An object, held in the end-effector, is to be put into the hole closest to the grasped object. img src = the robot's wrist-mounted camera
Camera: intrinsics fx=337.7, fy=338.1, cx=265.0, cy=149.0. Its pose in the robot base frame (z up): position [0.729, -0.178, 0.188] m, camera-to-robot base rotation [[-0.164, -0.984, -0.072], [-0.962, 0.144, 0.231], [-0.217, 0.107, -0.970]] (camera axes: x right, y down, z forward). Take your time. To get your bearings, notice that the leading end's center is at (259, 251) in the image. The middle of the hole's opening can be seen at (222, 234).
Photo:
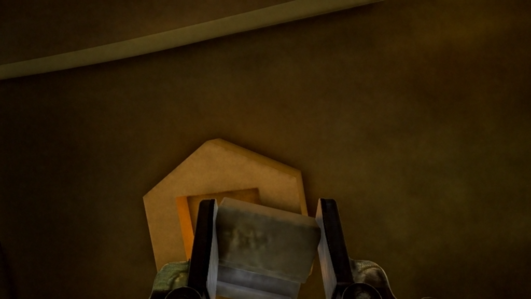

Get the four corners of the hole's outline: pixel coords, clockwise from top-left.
(175, 197), (258, 186), (272, 272), (190, 277)

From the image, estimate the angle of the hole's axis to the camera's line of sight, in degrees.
28 degrees

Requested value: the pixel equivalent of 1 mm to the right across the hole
1.9

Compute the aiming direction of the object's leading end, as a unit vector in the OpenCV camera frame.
[-0.01, -0.07, 1.00]

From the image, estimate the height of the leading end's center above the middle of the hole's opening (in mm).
10.4 mm

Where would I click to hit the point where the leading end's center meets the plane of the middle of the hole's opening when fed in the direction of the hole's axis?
(264, 242)

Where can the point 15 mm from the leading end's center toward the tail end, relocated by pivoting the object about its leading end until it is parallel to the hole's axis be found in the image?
(250, 265)

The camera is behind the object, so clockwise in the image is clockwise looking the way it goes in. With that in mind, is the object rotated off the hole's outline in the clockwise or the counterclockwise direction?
It's rotated off in the clockwise direction.

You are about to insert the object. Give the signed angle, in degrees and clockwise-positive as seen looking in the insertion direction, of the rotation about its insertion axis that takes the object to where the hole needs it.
-23°

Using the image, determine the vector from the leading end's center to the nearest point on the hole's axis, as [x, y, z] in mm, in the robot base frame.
[6.0, 20.5, 0.0]

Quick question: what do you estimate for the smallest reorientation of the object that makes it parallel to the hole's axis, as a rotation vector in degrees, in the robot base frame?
[-13, 0, 0]

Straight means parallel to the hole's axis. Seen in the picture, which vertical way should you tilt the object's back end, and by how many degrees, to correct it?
Down, 2°

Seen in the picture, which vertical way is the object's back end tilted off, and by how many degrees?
Up, 2°

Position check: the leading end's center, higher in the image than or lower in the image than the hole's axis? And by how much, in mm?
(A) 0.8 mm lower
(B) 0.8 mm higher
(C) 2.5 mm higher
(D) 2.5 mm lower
D

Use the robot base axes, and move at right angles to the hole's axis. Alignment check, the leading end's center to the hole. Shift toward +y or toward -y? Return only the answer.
+y

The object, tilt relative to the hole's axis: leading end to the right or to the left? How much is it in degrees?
Left, 13 degrees

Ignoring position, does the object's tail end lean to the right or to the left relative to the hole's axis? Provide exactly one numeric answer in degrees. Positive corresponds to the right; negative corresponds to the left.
13

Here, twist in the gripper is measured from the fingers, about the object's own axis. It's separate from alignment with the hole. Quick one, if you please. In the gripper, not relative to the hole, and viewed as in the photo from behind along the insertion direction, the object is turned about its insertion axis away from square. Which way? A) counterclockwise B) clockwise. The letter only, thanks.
B

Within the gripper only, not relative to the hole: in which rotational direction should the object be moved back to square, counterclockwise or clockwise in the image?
Counterclockwise

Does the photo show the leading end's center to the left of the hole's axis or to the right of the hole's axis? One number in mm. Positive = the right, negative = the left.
21.2
